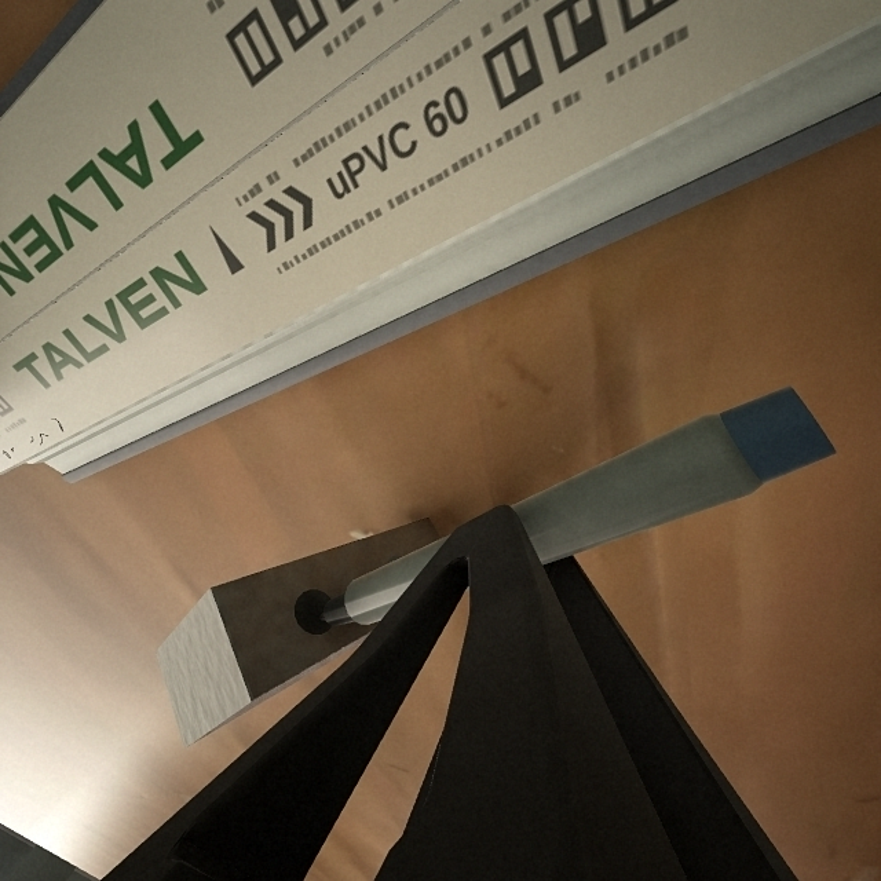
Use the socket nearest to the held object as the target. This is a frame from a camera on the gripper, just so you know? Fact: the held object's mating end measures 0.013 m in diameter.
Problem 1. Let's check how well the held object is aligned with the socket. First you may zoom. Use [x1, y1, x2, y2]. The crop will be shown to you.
[240, 500, 430, 690]
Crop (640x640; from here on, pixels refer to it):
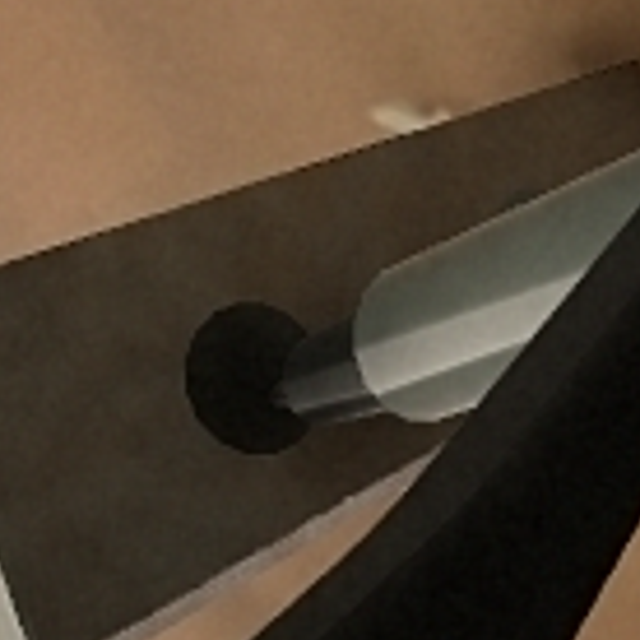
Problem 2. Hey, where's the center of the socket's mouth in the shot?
(256, 376)
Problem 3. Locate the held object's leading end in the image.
(276, 397)
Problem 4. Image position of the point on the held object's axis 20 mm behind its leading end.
(393, 349)
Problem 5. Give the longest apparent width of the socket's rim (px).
156
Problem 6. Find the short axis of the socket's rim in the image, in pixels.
138
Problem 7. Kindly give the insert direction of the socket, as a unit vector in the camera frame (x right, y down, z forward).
[-0.63, 0.60, 0.49]
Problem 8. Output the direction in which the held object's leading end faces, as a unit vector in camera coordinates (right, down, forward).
[-0.68, 0.45, 0.58]
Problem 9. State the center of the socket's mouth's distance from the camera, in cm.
15.3 cm
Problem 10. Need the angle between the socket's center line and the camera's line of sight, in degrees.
34
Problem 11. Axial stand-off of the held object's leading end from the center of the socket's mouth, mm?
1.5 mm
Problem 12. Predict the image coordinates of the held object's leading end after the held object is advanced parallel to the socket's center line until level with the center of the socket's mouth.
(269, 403)
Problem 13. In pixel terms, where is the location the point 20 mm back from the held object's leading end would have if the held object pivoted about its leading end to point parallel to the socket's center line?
(387, 310)
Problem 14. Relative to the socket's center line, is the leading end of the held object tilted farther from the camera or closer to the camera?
farther
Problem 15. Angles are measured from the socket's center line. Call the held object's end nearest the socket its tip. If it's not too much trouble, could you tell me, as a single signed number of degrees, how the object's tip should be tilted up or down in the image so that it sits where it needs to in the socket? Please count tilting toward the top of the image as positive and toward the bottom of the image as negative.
-9°
